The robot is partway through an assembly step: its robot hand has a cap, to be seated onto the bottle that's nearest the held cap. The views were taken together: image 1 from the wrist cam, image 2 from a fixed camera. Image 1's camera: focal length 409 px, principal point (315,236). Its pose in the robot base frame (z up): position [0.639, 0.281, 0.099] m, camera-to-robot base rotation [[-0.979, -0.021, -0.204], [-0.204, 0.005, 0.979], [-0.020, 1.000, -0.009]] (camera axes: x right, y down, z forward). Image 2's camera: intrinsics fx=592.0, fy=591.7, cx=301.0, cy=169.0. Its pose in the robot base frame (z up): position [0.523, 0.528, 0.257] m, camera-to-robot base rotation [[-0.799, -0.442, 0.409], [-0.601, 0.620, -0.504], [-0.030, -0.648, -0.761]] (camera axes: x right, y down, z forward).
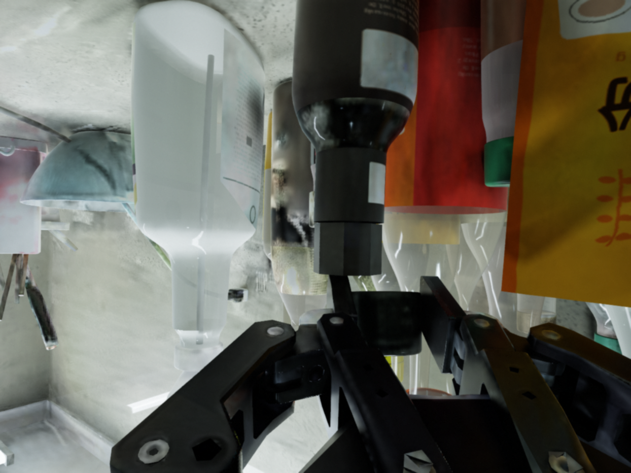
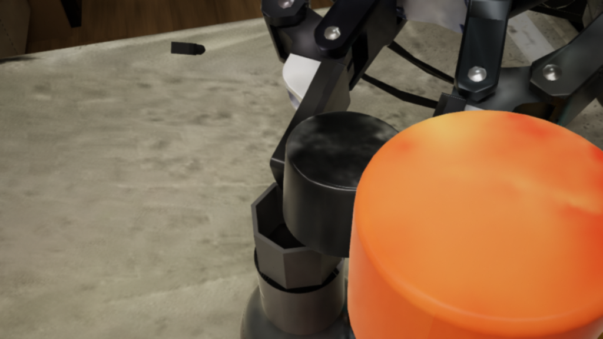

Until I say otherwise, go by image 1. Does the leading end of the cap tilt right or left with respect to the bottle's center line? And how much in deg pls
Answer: 2.0° left
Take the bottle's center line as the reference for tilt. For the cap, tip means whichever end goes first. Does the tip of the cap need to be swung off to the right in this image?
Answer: Yes.
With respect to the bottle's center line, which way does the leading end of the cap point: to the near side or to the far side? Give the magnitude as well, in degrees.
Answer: 8.8° to the far side
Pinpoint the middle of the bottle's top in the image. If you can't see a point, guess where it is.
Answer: (346,272)
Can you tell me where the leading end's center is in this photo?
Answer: (380,292)
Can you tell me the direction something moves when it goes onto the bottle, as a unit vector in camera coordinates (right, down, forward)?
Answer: [0.02, -1.00, 0.01]
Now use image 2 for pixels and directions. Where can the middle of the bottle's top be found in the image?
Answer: (296,213)
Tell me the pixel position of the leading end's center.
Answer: (341,212)
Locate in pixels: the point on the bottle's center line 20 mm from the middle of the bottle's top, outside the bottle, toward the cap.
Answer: (293,170)
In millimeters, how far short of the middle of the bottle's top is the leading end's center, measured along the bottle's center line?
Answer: 7.8 mm
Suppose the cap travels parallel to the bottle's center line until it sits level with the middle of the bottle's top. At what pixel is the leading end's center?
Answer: (340,228)
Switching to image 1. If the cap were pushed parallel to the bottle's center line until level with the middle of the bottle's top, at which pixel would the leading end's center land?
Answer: (380,273)
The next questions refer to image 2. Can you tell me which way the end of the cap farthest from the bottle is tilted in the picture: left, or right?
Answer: Right
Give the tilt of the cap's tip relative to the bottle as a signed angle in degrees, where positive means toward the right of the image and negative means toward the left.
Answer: -4.6°
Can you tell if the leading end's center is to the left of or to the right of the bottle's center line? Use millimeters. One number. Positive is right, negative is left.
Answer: 13.1
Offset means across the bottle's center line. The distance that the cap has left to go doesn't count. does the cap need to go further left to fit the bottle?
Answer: yes
